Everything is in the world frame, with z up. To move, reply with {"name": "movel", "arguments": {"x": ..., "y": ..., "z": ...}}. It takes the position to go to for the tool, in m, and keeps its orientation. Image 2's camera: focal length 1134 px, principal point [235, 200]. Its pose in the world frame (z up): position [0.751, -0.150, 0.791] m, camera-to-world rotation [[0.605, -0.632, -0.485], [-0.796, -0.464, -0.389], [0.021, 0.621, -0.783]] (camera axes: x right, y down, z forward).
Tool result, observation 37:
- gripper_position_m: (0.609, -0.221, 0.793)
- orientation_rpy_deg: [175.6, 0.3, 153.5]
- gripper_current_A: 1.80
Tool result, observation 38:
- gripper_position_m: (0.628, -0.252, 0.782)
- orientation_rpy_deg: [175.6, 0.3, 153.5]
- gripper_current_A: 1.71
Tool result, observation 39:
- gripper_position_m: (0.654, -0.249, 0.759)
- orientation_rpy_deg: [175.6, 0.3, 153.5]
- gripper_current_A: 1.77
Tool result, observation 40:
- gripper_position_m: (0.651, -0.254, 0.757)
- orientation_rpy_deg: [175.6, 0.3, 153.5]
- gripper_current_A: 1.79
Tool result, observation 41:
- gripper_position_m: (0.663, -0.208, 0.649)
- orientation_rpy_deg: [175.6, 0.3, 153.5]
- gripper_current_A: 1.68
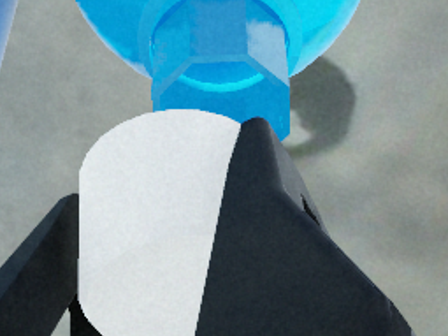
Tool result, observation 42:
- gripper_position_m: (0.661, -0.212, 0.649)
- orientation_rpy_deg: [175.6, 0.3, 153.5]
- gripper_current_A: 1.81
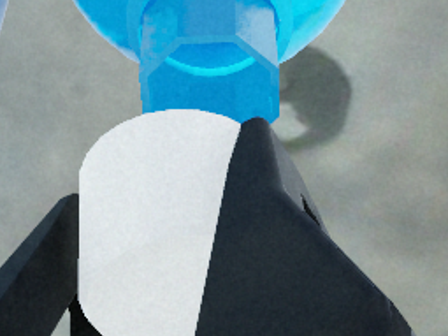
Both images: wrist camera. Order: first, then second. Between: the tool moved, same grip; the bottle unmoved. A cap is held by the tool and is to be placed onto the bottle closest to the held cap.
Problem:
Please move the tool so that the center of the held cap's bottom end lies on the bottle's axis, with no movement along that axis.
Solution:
{"name": "movel", "arguments": {"x": 0.666, "y": -0.215, "z": 0.649}}
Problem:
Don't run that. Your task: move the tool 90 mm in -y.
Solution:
{"name": "movel", "arguments": {"x": 0.661, "y": -0.302, "z": 0.649}}
